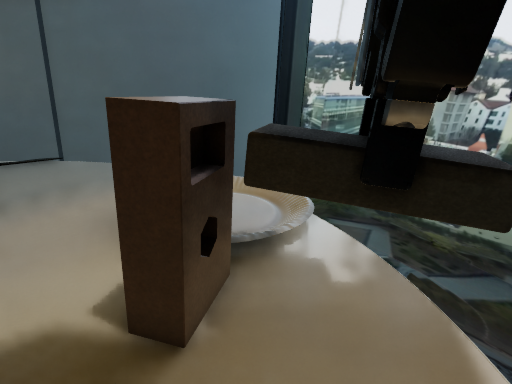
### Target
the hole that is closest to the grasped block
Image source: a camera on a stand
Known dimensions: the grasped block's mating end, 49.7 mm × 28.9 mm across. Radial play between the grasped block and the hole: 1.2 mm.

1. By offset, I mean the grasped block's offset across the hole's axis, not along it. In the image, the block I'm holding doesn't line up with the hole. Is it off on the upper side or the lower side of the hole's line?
upper
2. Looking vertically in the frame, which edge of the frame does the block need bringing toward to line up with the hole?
The bottom edge
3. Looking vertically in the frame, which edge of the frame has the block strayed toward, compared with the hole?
The top edge
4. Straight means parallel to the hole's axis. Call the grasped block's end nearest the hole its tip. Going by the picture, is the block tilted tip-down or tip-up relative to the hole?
tip-up
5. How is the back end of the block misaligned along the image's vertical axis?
Tilted down
